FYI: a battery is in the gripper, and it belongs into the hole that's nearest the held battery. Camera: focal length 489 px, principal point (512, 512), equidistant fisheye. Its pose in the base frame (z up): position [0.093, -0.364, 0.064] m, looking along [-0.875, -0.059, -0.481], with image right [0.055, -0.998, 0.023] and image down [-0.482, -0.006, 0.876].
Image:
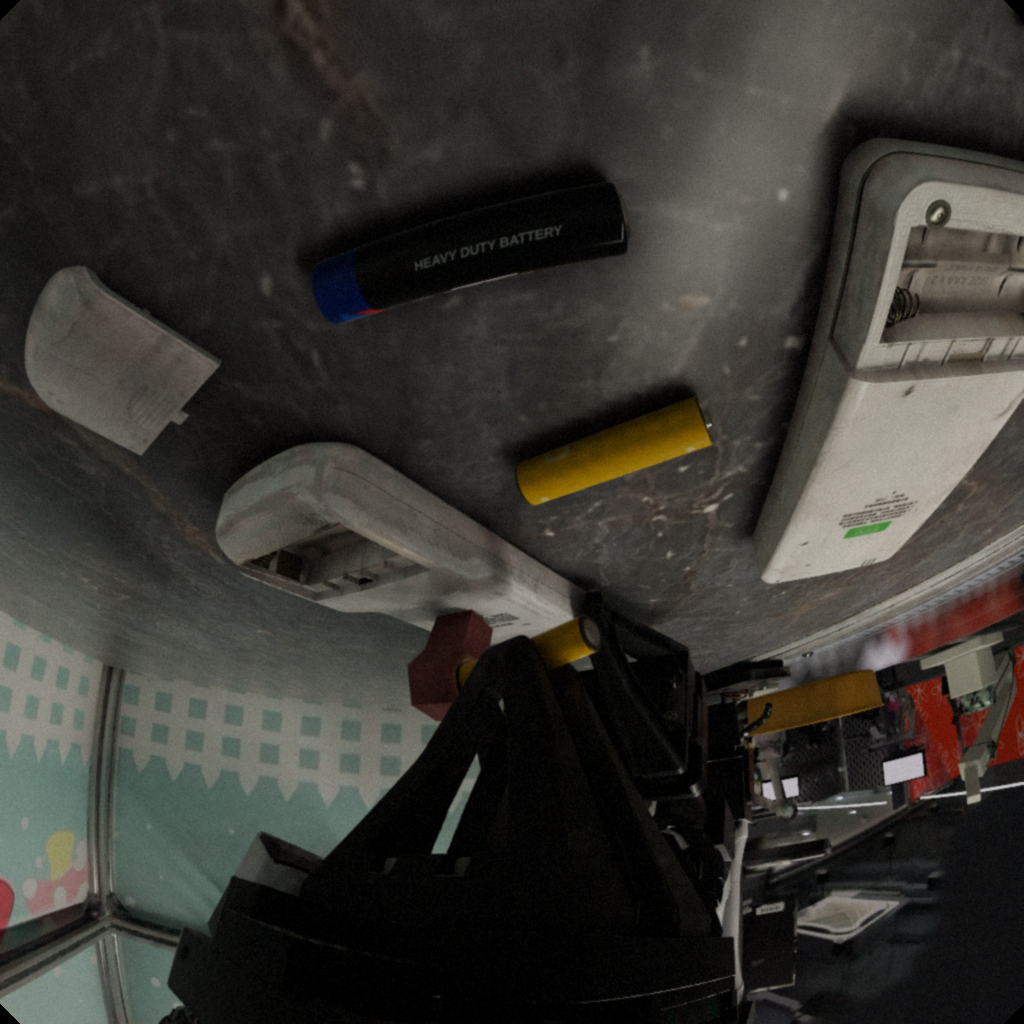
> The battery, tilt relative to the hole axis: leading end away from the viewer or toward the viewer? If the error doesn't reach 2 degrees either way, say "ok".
away
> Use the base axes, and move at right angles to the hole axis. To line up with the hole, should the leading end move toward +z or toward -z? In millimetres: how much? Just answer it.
1.5 mm -z
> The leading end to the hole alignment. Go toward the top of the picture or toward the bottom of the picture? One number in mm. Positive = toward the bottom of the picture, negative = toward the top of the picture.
-0.5
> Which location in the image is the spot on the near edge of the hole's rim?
(455, 681)
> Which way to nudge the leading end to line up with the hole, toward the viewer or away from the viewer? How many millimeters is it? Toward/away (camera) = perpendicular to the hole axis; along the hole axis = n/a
5.1 mm away
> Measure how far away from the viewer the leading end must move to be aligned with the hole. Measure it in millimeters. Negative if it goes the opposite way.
5.1
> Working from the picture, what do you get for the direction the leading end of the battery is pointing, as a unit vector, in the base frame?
[-0.64, 0.75, 0.18]
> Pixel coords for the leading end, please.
(467, 681)
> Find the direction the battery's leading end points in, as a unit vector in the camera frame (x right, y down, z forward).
[-0.78, 0.46, 0.43]
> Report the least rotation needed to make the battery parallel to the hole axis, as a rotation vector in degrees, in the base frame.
[-8, -6, -5]
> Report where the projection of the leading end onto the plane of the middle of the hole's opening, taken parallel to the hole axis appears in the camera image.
(459, 682)
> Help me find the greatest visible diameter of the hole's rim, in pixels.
42
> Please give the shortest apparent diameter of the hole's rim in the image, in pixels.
26
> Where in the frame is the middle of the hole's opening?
(469, 679)
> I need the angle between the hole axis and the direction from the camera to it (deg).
53
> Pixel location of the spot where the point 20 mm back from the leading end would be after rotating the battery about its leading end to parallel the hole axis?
(525, 674)
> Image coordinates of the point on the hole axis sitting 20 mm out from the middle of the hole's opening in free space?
(524, 672)
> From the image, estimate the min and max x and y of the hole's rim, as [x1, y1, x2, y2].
[455, 658, 481, 700]
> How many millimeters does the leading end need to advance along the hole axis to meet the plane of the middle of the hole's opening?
3.1 mm
